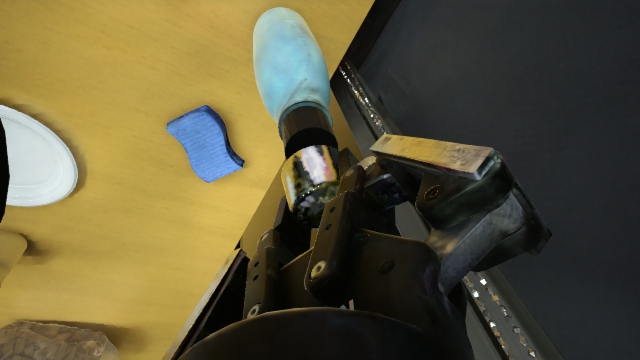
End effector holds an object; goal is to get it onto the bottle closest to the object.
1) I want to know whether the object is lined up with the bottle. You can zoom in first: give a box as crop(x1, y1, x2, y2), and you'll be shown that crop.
crop(250, 100, 380, 230)
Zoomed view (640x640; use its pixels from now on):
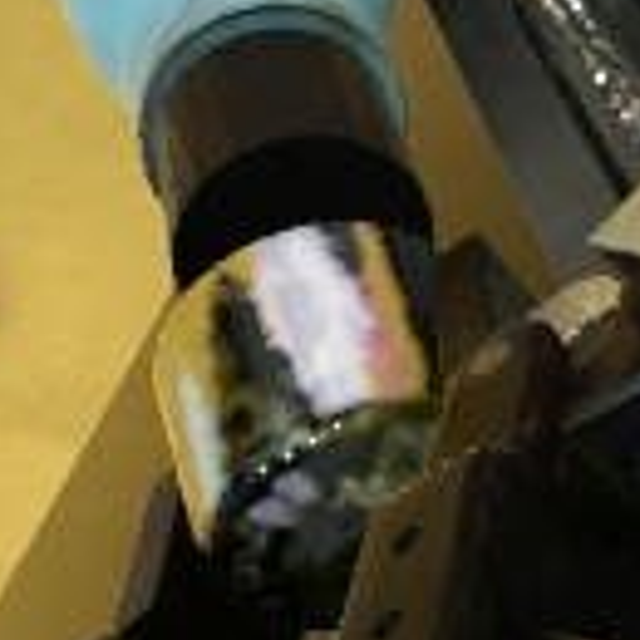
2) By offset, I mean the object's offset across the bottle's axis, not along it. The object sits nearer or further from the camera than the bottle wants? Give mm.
Further, 4 mm.
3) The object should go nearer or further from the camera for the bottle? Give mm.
Nearer, 4 mm.
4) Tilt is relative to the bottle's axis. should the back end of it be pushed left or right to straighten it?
left
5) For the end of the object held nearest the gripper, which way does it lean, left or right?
right
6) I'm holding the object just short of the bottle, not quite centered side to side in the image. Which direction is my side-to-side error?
Leftward.
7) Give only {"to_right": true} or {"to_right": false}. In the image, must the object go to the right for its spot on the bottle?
{"to_right": true}
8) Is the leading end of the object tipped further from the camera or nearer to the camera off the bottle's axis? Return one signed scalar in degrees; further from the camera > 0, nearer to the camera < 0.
-8.5
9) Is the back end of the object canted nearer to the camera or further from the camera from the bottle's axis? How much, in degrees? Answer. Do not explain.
further, 8.5 degrees
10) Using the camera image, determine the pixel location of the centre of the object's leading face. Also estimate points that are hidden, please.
(313, 346)
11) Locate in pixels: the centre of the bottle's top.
(304, 252)
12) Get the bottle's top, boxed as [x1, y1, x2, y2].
[168, 133, 435, 359]
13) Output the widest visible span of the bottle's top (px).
269 px
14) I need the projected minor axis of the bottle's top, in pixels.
220 px
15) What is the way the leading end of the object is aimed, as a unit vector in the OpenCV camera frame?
[-0.26, -0.71, 0.66]
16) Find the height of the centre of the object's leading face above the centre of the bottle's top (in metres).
0.014 m
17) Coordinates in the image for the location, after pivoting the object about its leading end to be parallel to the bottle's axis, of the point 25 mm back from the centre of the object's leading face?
(348, 485)
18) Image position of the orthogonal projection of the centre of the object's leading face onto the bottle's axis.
(321, 318)
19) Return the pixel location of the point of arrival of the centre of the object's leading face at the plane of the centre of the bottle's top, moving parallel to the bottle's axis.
(296, 280)
